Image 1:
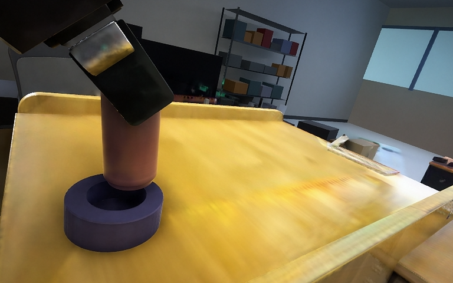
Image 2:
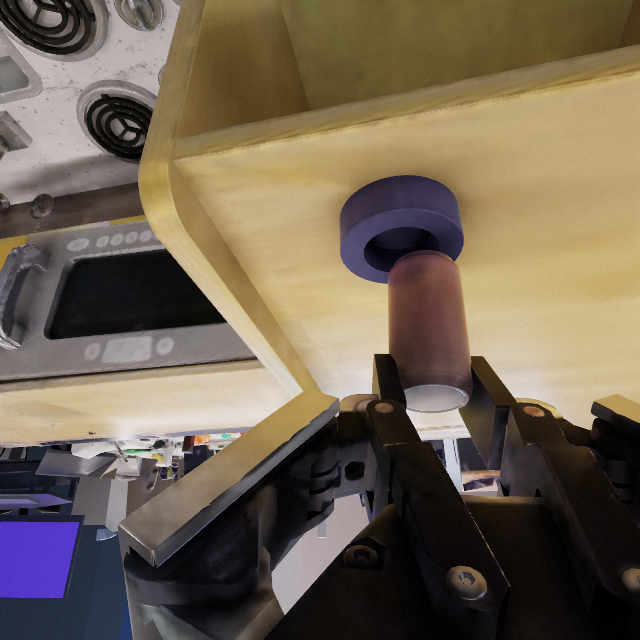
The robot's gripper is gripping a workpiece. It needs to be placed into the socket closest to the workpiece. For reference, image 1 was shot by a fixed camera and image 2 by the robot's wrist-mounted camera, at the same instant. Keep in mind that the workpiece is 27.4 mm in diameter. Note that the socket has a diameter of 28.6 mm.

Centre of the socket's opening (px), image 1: x=117, y=193
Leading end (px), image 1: x=130, y=177
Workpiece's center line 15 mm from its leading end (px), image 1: x=131, y=153
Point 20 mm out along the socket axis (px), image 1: x=120, y=158
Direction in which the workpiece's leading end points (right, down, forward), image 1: [-0.17, 0.90, 0.40]
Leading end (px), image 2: x=423, y=270
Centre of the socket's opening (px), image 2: x=401, y=251
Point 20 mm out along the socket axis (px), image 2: x=405, y=296
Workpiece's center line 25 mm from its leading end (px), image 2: x=426, y=324
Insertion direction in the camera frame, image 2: [0.00, -0.88, 0.48]
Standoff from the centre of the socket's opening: 4.2 mm
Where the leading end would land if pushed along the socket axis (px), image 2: x=422, y=261
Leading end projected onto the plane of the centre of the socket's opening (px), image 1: x=130, y=184
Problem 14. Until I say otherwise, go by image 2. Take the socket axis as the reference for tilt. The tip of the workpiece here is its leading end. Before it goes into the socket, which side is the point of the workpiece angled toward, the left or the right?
It's angled toward the right.
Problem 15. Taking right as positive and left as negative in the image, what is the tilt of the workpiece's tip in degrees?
3°
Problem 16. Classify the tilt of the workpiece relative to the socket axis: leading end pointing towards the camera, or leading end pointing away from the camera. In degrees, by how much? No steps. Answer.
5° away
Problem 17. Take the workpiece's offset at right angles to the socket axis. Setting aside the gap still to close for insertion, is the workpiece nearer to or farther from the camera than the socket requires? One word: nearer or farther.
farther
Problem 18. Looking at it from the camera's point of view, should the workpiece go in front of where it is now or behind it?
front
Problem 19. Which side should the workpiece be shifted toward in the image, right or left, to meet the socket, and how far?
Left, 7.5 mm
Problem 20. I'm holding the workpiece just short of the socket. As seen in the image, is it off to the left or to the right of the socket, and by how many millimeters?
To the right, 7.5 mm
